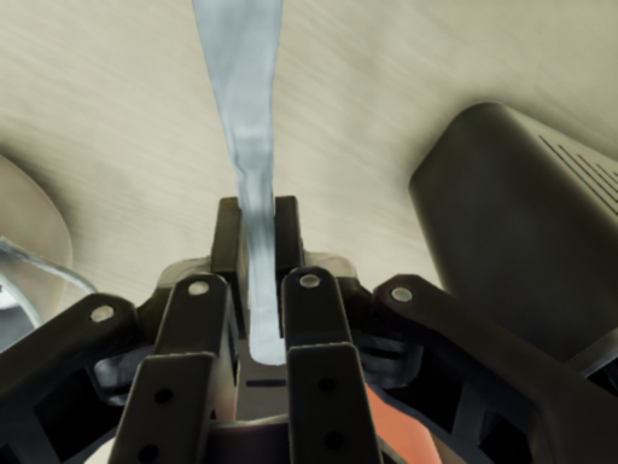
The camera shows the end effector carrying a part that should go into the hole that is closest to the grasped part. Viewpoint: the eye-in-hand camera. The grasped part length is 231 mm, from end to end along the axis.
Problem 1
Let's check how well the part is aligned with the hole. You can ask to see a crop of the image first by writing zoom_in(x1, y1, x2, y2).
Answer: zoom_in(130, 180, 370, 420)
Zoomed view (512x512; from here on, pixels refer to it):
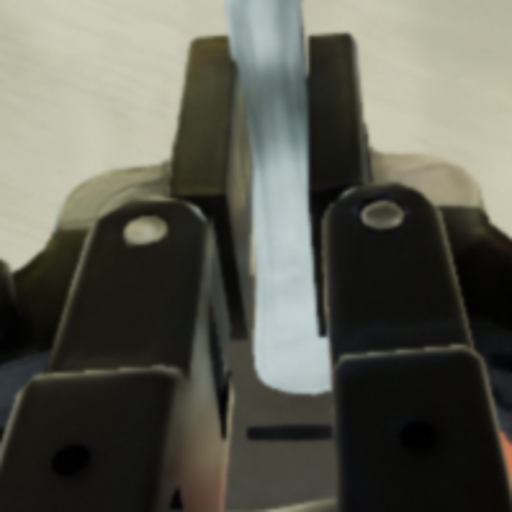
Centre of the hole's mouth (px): (294, 433)
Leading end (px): (313, 388)
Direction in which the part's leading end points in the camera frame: [0.01, 0.69, 0.73]
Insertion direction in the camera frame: [-0.14, 0.74, 0.66]
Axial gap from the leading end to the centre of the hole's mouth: 30 mm
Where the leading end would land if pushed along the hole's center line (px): (300, 465)
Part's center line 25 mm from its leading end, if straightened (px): (326, 311)
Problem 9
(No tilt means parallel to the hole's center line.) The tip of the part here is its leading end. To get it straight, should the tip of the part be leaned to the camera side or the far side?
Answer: Lean it 6° to the camera side.
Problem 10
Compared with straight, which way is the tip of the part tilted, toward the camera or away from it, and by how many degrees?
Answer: Away from the camera, 6°
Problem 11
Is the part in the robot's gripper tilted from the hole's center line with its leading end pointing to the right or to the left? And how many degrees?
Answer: 8 degrees right
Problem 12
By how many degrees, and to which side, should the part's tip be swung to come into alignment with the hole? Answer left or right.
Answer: 8 degrees, left
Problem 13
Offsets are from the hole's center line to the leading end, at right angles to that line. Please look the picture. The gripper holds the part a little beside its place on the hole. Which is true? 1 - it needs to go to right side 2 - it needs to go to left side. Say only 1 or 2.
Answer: 2
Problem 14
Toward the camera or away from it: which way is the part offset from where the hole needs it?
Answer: Toward
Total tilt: 10 degrees
